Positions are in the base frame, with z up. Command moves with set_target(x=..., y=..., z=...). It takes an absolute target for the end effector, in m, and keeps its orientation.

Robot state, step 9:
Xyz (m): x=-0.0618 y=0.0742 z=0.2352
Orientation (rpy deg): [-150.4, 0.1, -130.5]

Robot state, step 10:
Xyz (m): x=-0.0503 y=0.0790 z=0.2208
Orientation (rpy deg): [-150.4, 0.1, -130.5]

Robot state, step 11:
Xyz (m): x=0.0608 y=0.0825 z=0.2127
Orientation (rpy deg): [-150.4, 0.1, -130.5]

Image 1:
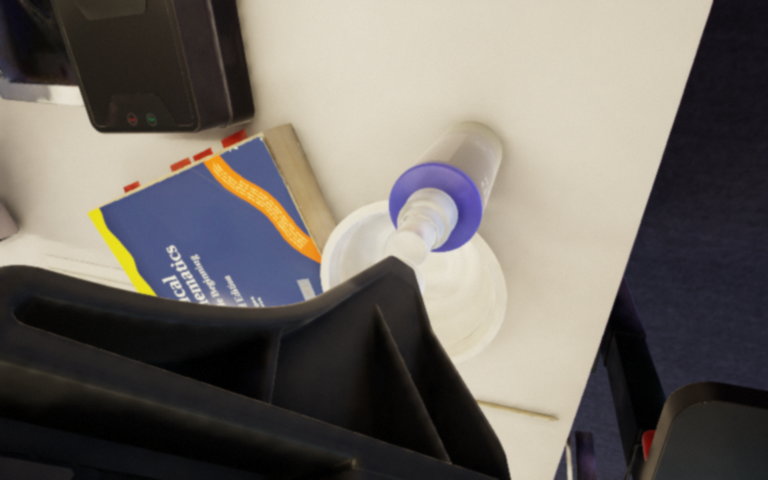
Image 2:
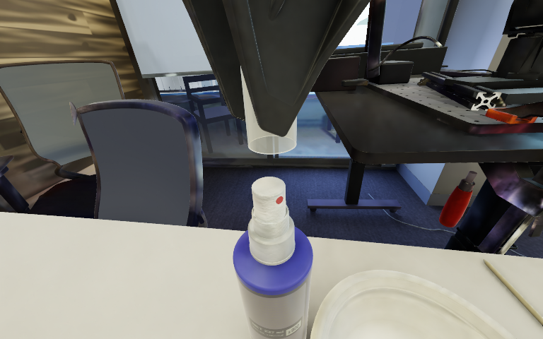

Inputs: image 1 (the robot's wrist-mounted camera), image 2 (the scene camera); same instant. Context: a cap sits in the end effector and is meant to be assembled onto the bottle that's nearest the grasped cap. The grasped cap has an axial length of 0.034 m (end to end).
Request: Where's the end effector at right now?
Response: x=0.0608 y=0.0825 z=0.2127
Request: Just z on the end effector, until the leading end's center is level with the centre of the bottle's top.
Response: set_target(x=0.0608, y=0.0825, z=0.1911)
